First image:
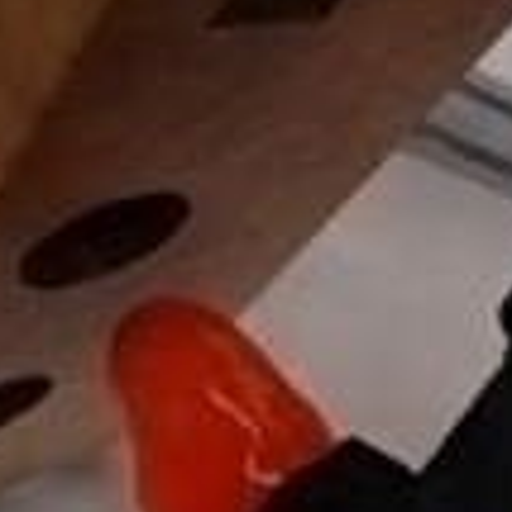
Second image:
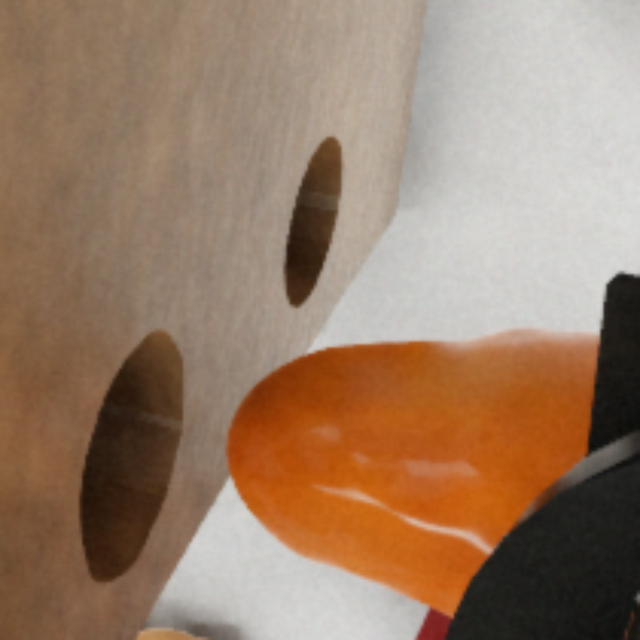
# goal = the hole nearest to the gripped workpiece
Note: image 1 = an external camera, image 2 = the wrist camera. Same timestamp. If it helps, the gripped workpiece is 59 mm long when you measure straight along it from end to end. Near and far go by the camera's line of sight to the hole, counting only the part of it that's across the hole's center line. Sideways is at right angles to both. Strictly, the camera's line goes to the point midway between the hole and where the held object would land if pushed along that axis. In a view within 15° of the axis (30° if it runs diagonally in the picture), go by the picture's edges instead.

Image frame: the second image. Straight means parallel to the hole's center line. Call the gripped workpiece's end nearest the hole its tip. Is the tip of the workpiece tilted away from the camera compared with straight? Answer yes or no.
no

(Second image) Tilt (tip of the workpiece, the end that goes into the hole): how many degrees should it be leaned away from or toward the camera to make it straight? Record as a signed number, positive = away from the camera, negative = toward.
9°

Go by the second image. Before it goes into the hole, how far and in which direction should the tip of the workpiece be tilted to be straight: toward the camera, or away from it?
9° away from the camera

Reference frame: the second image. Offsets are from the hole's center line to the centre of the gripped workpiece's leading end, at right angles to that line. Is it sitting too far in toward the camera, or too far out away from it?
Too far out away from it

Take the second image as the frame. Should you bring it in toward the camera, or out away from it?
In toward the camera

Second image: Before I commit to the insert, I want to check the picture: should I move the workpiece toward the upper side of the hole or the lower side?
Move it toward the lower side in the picture.

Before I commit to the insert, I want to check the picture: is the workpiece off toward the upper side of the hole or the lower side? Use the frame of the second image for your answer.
It's off toward the upper side in the picture.

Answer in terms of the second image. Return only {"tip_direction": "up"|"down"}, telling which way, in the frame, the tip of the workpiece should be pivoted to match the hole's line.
{"tip_direction": "up"}
